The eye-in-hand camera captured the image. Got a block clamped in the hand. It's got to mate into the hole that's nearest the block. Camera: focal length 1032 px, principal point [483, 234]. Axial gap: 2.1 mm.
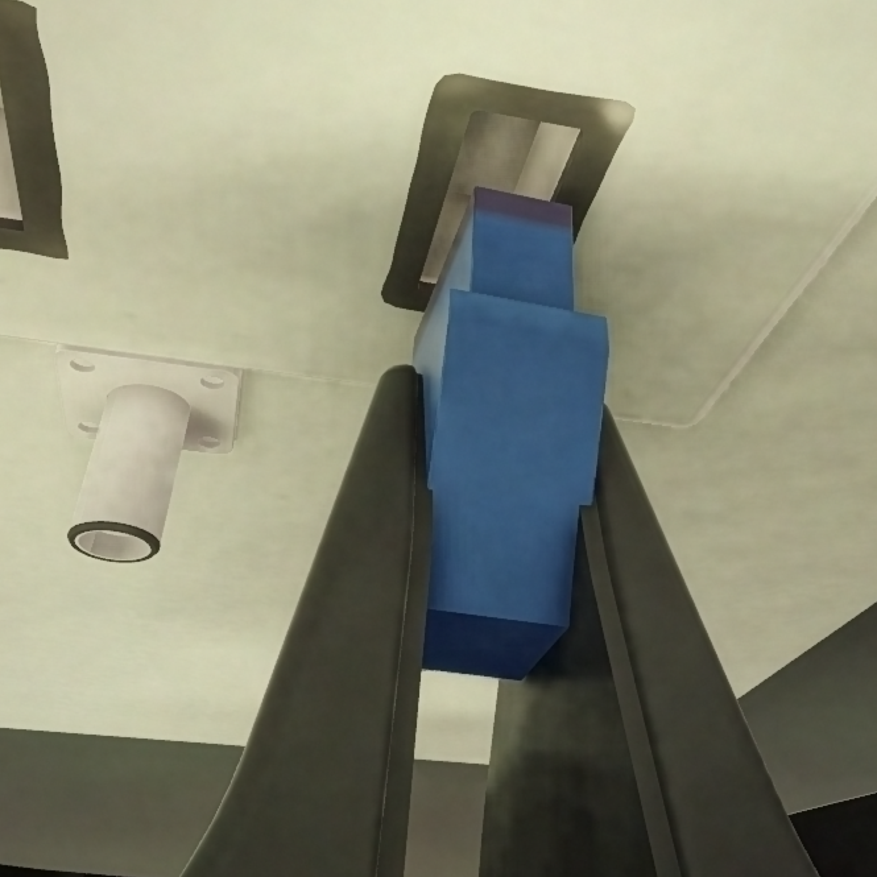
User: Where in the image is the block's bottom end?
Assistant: [486, 277]
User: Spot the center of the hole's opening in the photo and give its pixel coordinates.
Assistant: [493, 217]
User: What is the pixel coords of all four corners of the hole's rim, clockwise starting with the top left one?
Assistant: [471, 108], [587, 129], [510, 305], [415, 291]
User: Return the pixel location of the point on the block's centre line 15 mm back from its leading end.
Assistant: [479, 470]
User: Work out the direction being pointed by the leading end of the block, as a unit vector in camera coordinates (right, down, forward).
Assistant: [0.03, -0.77, 0.64]
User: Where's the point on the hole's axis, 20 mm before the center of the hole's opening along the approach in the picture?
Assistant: [489, 482]
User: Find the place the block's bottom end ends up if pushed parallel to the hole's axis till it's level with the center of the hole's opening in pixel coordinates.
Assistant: [486, 255]
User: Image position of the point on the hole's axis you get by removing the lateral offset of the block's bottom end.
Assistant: [492, 240]
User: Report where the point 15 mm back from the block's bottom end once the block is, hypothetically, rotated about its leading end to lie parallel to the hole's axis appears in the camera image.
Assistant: [483, 469]
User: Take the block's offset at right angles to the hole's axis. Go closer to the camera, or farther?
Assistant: Closer.
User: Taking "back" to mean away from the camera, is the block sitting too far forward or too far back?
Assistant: too far back
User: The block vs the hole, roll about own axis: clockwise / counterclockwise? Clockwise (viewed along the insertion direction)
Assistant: clockwise
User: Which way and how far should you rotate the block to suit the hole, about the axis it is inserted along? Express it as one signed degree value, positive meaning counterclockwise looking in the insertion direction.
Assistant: +2°
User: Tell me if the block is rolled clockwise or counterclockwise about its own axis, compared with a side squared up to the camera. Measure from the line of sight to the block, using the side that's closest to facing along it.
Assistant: clockwise
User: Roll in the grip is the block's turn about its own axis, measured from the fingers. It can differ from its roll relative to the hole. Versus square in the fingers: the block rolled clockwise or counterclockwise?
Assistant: clockwise
